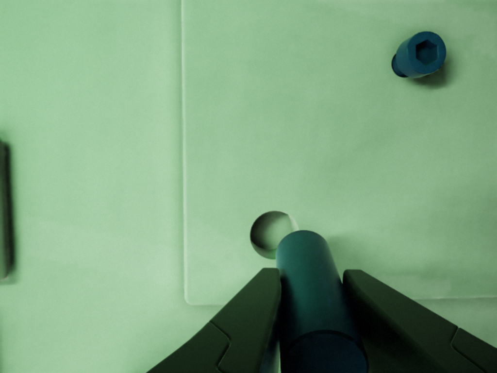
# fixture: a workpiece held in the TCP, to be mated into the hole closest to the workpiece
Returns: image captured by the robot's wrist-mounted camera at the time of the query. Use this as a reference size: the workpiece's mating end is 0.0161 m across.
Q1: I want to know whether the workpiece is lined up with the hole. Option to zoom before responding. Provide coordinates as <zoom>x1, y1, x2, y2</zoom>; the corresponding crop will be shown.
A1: <zoom>210, 153, 430, 373</zoom>
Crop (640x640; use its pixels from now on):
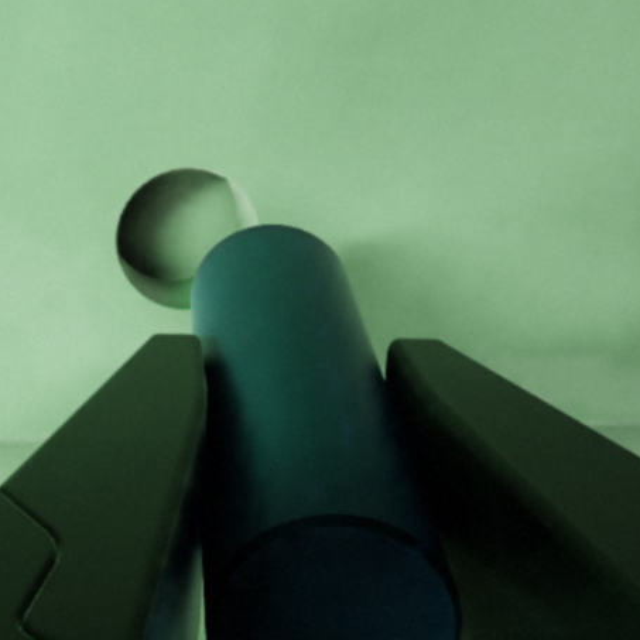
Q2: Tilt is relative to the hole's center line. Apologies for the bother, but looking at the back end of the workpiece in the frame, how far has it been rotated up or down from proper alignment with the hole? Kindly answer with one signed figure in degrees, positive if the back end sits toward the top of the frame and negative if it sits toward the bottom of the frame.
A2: -10.3°
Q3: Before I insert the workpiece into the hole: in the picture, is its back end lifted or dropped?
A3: Dropped
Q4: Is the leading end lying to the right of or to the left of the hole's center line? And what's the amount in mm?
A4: 5 mm right
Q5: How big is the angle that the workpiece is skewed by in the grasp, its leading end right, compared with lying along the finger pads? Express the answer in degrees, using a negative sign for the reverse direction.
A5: 0.3
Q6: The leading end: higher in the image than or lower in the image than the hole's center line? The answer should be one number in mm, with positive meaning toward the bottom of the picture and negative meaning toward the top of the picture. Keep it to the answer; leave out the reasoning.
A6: 1
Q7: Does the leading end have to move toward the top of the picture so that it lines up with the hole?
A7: Yes
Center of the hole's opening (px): (188, 239)
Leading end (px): (270, 296)
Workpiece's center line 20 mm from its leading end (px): (289, 397)
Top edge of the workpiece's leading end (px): (272, 222)
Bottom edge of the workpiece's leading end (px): (268, 368)
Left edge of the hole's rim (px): (116, 240)
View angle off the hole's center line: 14.8°
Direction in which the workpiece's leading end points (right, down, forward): [0.04, -0.28, 0.96]
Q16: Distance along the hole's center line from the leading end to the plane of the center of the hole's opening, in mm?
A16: Unclear when looking along the axis: about 9 to 25 mm. A look from the side would settle it.
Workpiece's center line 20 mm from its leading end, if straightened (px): (319, 357)
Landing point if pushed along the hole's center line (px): (230, 248)
